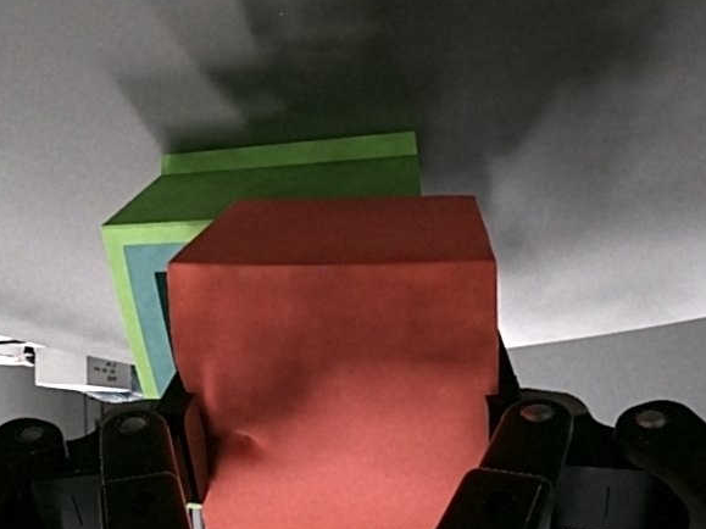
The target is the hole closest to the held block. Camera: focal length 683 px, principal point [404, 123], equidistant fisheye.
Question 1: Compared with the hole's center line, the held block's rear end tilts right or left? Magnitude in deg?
1° left
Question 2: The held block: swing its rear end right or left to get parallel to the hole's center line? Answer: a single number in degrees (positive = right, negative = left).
1
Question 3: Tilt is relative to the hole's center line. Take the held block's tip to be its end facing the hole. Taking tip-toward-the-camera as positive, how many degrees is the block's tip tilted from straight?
-5 degrees
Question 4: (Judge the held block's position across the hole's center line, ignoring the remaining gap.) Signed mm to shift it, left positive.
18.1 mm
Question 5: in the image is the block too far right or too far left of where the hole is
too far right
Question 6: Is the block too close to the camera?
Yes.
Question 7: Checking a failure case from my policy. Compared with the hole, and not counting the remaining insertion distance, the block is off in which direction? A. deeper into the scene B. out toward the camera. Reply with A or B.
B
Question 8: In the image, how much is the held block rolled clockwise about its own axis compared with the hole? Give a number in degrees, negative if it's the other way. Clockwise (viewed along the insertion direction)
3
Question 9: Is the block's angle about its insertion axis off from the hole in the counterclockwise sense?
No.
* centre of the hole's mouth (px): [281, 372]
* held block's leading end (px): [360, 317]
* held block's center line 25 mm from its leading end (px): [355, 359]
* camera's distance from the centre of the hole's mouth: 19.8 cm
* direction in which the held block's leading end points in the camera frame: [-0.01, -0.12, 0.99]
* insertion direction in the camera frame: [-0.01, -0.20, 0.98]
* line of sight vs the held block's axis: 23°
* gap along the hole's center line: 5.5 mm
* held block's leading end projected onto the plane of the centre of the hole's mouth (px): [361, 307]
